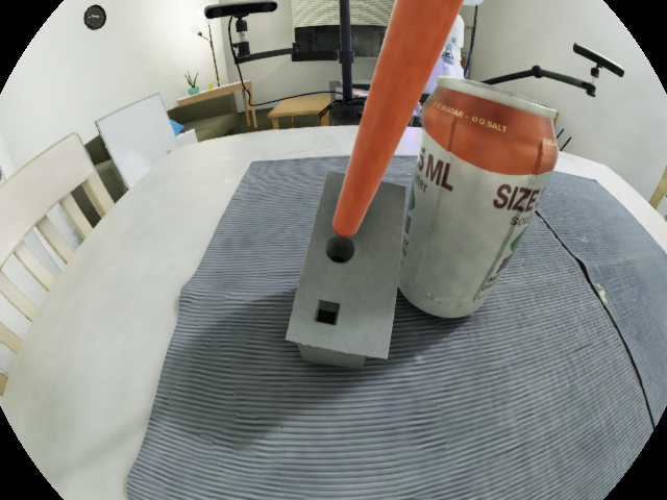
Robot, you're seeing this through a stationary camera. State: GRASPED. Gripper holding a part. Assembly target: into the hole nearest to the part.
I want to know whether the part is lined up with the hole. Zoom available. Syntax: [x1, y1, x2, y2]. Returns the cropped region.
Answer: [270, 140, 390, 260]
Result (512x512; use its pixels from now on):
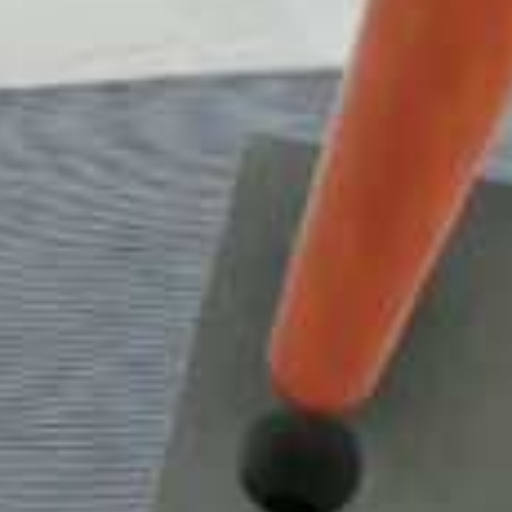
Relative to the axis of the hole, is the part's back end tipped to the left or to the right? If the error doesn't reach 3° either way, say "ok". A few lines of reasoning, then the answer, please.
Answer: Leading end at (319, 368)
20 mm back along its center line: (378, 212)
If it were straight, that would be at (350, 208)
The difference has a component of 28.9 px to the right
At about 17.5 px/mm, that's 28.9 / 17.5 = 1.7 mm
Its back end leans asin(1.7 / 20) = 5° that way, so its leading end points to the left
=> Right
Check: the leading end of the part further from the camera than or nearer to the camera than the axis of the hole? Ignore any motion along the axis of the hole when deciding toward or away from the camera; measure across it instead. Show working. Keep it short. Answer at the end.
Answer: Leading end at (319, 368), hole at (300, 463)
Gap along the axis ≈ 7.9 mm
Pushed straight in, it lands at (311, 413)
Its miss has a component of 51.0 px further from the camera
Scale that way ≈ 11.46 px/mm
Offset = 51.0 / 11.46 = 4.5 mm
=> Further
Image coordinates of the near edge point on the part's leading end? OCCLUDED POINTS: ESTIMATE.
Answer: (310, 417)
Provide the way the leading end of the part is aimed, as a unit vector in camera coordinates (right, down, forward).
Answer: [-0.13, 0.37, 0.92]
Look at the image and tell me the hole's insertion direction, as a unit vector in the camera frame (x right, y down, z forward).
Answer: [-0.05, 0.38, 0.92]
